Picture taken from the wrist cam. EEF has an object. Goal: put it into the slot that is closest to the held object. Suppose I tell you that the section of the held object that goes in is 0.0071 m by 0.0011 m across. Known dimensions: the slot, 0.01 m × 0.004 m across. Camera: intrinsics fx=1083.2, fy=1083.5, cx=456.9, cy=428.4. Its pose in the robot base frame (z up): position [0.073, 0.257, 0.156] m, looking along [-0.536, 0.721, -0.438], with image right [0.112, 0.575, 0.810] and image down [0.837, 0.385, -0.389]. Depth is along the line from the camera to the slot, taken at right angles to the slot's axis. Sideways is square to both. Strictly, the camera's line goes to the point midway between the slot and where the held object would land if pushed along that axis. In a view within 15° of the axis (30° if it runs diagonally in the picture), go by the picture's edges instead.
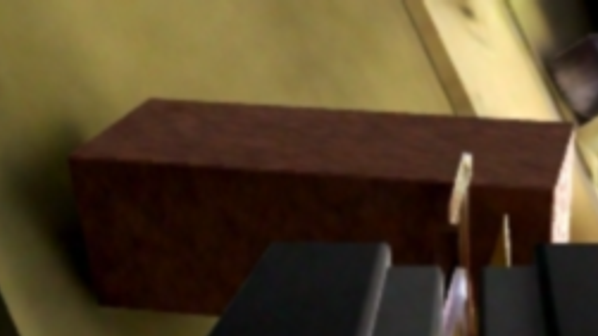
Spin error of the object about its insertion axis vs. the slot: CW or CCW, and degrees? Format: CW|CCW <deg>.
CW 14
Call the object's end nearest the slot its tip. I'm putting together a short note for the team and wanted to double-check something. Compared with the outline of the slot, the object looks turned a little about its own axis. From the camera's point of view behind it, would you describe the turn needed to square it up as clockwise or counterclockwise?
Counterclockwise
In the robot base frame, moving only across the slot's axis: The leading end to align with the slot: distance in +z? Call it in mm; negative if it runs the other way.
-8.5
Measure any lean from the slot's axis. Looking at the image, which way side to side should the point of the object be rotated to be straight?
Right
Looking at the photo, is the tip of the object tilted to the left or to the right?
To the left.
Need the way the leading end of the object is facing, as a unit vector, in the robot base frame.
[-0.91, 0.40, -0.15]
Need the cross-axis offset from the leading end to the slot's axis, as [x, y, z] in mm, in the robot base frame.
[4.8, 8.5, -8.5]
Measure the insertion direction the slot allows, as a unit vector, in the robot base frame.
[-0.87, 0.49, 0.00]
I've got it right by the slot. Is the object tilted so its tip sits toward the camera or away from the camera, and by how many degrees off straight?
Tip away from the camera, 5°
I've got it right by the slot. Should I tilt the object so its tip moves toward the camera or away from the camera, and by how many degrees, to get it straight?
Tip toward the camera, 5°
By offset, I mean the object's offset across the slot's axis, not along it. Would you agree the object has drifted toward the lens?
Yes
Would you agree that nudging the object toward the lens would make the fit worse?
Yes
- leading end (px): (460, 179)
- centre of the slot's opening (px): (451, 266)
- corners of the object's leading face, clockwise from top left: (463, 152), (471, 154), (457, 205), (449, 203)
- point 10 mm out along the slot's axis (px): (436, 299)
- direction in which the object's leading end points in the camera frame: [0.00, -0.55, 0.84]
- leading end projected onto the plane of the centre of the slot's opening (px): (461, 176)
